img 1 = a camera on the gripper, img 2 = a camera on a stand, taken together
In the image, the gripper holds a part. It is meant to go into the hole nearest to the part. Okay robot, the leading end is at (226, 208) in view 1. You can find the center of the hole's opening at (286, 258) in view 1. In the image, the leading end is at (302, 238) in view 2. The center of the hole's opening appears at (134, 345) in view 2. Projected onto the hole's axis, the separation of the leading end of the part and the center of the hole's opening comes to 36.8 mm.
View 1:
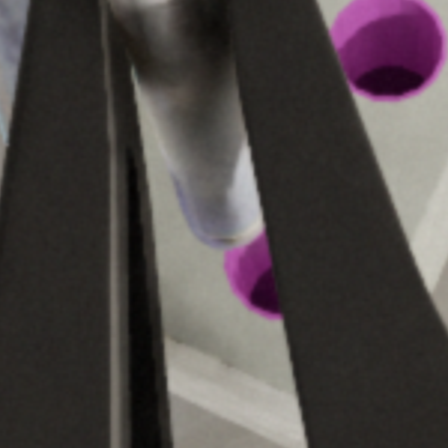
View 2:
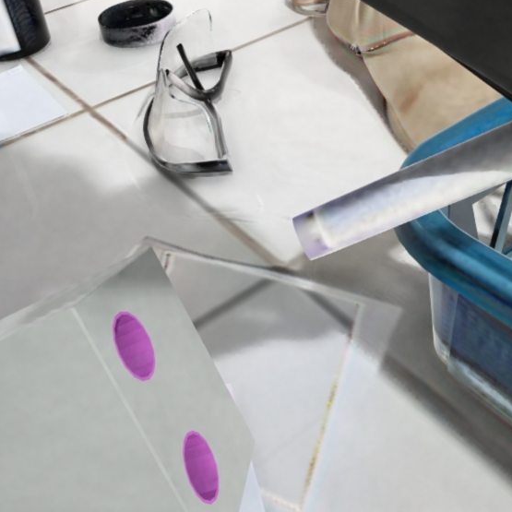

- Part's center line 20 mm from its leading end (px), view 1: (208, 139)
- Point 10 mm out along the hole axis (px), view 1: (280, 235)
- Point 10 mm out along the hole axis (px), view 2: (180, 325)
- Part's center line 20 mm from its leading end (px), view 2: (419, 188)
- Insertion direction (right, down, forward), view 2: [-0.86, 0.41, 0.30]
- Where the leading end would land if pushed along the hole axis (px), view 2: (123, 319)
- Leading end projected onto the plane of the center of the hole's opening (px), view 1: (258, 298)
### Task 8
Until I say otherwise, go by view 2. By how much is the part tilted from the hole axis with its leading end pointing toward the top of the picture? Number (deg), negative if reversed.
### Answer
1
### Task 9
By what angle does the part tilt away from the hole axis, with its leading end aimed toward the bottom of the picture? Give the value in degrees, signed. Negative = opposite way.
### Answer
-1
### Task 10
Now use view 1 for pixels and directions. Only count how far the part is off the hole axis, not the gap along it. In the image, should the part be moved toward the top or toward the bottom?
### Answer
Top
